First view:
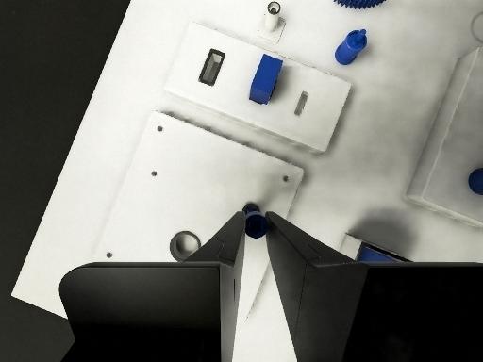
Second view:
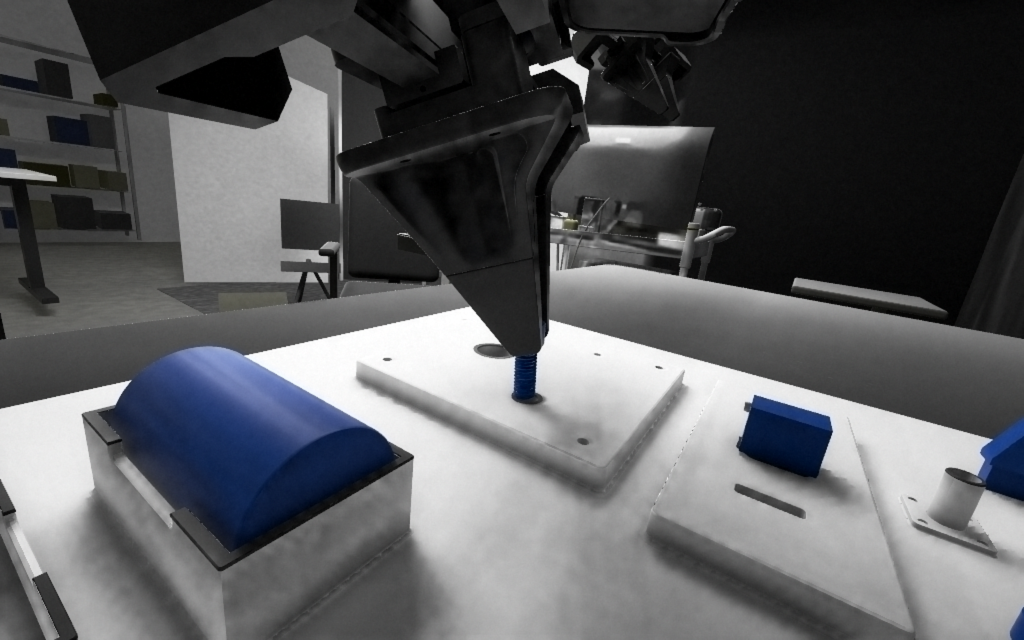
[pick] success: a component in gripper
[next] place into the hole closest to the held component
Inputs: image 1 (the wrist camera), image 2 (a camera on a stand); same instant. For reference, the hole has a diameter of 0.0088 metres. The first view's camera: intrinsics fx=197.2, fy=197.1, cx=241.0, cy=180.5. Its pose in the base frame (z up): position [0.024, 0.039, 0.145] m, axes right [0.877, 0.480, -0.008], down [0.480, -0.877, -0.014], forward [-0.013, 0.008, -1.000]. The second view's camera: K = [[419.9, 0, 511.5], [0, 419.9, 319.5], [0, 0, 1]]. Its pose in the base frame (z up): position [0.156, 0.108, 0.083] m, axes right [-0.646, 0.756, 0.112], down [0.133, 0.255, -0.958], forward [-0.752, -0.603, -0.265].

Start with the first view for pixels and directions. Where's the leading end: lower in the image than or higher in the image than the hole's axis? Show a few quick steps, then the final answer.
Leading end at x=252, y=213, hole at x=251, y=212
Gap along the axis ≈ 0.9 mm
Pushed straight in, it lands at x=252, y=213
Its miss has a component of 1.4 px toward the bottom of the picture
Scale that way ≈ 1.52 px/mm
Offset = 1.4 / 1.52 = 0.9 mm
So: lower
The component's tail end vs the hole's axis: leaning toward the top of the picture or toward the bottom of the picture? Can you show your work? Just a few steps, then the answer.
Leading end at x=252, y=213
20 mm back along its center line: x=254, y=222
If it were straight, that would be at x=254, y=219
The difference has a component of 2.8 px toward the bottom of the picture
At about 1.81 px/mm, that's 2.8 / 1.81 = 1.5 mm
Its tail end leans asin(1.5 / 20) = 4° that way, so its leading end points toward the top of the picture
So: down
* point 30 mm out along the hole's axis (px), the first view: x=253, y=220
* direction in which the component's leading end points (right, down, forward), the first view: [-0.01, -0.06, 1.00]
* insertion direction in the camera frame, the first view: [0.01, 0.01, 1.00]
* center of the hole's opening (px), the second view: x=526, y=396
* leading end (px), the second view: x=524, y=395
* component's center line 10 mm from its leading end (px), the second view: x=525, y=370
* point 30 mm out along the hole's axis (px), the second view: x=537, y=320
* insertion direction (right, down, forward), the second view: [-0.11, 0.96, 0.26]
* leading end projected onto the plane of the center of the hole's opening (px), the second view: x=523, y=397
